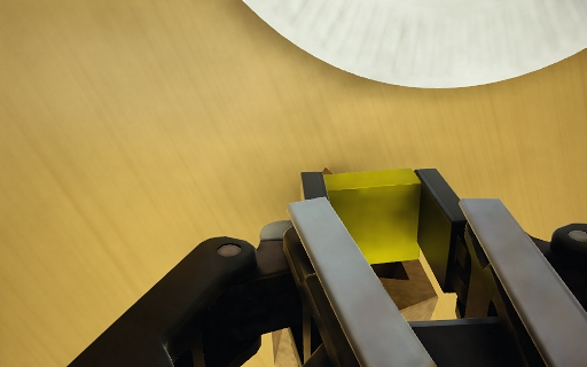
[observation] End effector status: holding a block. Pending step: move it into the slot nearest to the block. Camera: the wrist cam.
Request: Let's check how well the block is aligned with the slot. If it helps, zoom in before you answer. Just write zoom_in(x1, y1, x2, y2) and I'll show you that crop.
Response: zoom_in(270, 140, 480, 350)
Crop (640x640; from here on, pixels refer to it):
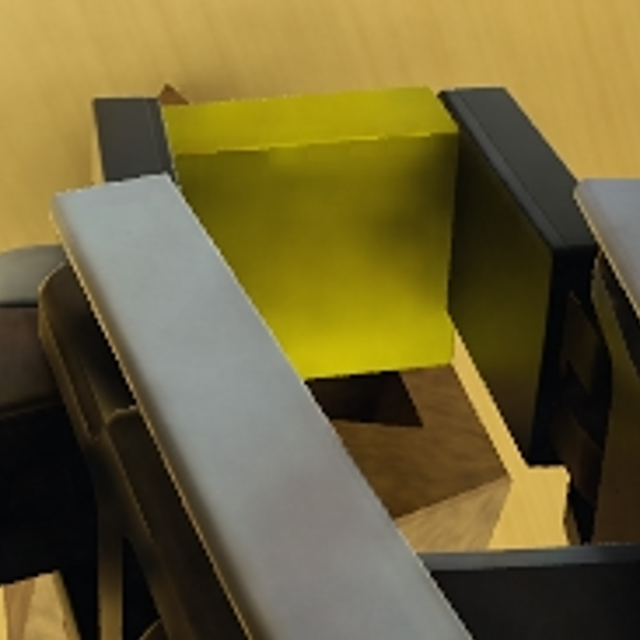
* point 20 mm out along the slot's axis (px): [313, 226]
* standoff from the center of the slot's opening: 9 mm
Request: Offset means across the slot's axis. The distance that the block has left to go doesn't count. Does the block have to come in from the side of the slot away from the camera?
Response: No
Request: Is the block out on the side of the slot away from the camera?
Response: No
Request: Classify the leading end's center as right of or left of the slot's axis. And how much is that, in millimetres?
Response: 1 mm right
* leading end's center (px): [289, 351]
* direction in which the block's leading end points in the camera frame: [0.02, 0.91, 0.40]
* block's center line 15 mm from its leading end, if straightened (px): [325, 230]
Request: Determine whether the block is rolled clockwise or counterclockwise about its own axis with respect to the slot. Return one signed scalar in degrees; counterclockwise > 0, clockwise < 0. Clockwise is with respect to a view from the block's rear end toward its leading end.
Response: 3
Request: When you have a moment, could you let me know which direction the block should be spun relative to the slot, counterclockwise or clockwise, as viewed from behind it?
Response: Clockwise
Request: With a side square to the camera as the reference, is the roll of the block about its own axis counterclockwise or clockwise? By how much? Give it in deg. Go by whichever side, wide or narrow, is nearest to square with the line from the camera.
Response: 17 deg counterclockwise
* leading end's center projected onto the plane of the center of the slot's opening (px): [269, 419]
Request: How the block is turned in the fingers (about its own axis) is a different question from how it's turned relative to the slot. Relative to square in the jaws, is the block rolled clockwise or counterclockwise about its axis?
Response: counterclockwise
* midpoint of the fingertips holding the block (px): [291, 178]
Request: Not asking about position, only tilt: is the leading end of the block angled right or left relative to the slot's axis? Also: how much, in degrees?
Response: 12 deg right
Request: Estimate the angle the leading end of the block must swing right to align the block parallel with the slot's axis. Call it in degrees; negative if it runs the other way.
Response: -12
